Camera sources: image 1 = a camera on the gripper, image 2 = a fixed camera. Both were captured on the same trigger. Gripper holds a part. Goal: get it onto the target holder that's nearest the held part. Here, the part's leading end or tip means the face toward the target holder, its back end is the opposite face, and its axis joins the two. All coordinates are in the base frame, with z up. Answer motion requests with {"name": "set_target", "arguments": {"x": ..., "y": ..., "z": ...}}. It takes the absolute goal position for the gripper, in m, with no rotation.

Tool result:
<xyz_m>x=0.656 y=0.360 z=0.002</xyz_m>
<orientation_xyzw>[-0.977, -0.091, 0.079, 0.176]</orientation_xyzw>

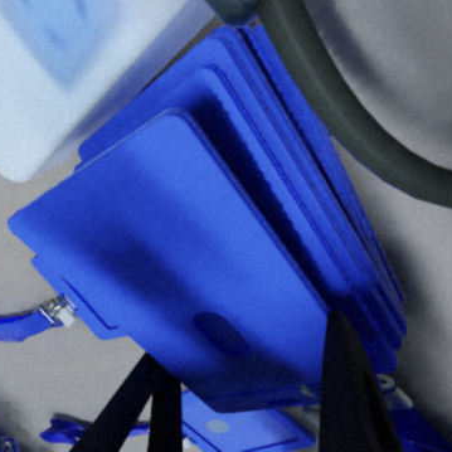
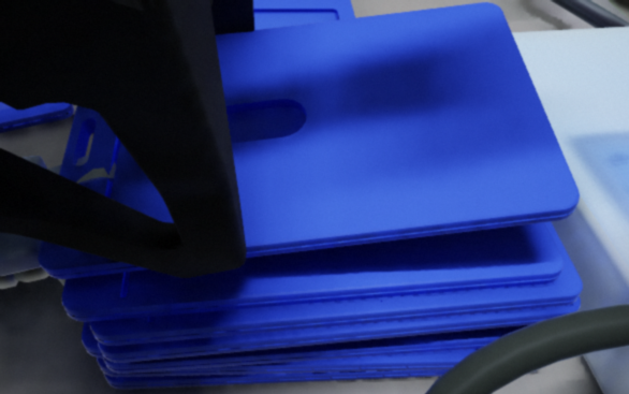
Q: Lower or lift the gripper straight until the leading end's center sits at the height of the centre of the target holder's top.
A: {"name": "set_target", "arguments": {"x": 0.656, "y": 0.360, "z": -0.012}}

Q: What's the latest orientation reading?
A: [-0.977, -0.091, 0.079, 0.176]
